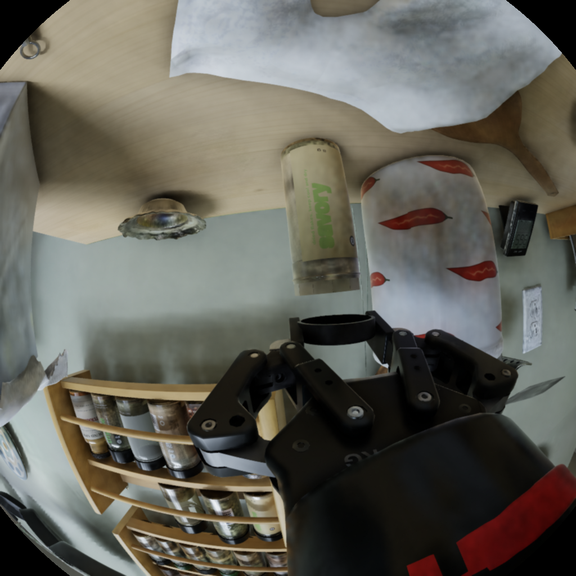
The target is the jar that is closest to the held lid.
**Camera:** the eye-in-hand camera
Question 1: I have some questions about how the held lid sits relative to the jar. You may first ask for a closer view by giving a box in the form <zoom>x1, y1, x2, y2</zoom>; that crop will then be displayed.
<zoom>250, 220, 400, 370</zoom>
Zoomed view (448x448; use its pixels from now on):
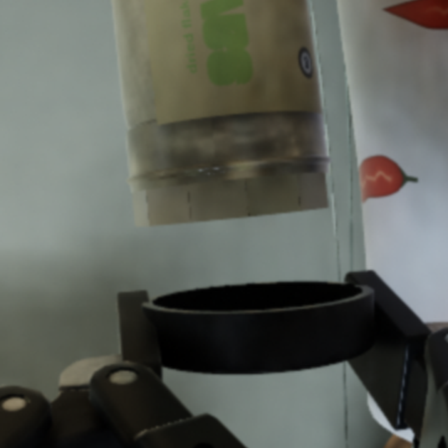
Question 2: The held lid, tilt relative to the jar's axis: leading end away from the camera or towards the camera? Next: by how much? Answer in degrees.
0°
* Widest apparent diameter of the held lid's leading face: 232 px
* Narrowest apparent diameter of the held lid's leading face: 30 px
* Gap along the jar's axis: 17.1 mm
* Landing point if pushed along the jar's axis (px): (250, 215)
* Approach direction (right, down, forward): [-0.10, -0.99, 0.02]
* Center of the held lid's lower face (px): (257, 295)
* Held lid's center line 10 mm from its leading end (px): (259, 340)
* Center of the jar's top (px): (233, 216)
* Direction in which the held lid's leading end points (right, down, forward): [-0.06, -1.00, 0.01]
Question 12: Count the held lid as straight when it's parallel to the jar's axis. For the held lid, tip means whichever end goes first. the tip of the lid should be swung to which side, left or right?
left
